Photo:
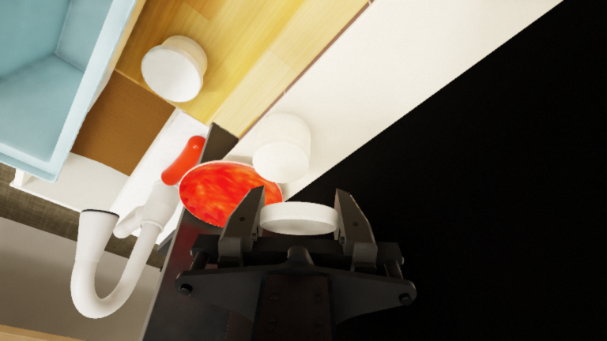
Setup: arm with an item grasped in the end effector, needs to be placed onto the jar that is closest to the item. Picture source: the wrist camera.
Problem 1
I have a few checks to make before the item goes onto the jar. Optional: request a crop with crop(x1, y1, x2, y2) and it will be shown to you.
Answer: crop(230, 130, 380, 280)
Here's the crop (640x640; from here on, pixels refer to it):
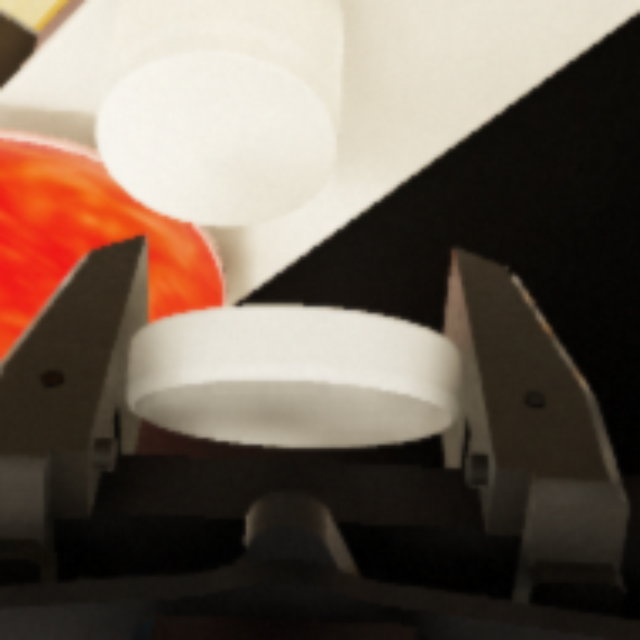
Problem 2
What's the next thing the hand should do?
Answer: Tilt the item's back end 22° towards the camera, pivoting on its leading end. Shift the item 14.2 mm left and 3.6 mm away from the camera. Then slide it straight on.
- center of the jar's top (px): (216, 146)
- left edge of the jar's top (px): (94, 136)
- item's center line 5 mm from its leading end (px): (294, 389)
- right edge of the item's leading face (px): (458, 361)
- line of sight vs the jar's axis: 45°
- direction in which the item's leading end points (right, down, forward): [0.04, -0.92, 0.39]
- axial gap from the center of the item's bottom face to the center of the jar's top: 42.3 mm
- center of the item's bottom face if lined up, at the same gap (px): (191, 360)
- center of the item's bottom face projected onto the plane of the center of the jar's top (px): (305, 138)
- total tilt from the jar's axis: 22°
